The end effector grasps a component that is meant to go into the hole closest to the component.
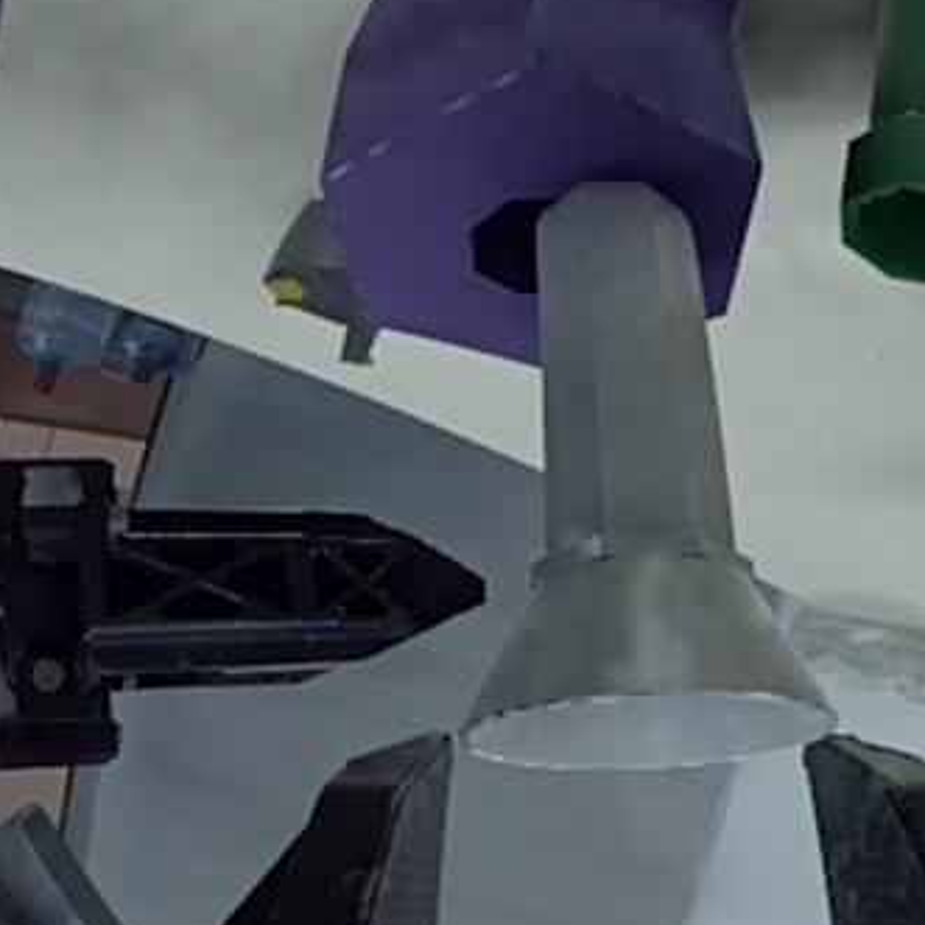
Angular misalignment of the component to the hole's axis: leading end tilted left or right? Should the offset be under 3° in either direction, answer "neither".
neither

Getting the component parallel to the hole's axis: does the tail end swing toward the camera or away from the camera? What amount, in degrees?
away, 1°

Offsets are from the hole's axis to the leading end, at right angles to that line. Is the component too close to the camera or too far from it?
Too close

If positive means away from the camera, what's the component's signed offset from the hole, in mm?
-5 mm

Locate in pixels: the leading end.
[610, 228]

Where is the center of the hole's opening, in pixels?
[544, 248]

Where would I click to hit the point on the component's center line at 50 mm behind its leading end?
[635, 516]

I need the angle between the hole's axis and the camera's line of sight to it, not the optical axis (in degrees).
48°

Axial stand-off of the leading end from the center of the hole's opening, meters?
0.001 m

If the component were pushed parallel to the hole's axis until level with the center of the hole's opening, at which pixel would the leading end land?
[610, 223]

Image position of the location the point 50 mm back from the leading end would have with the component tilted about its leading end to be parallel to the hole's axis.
[632, 521]
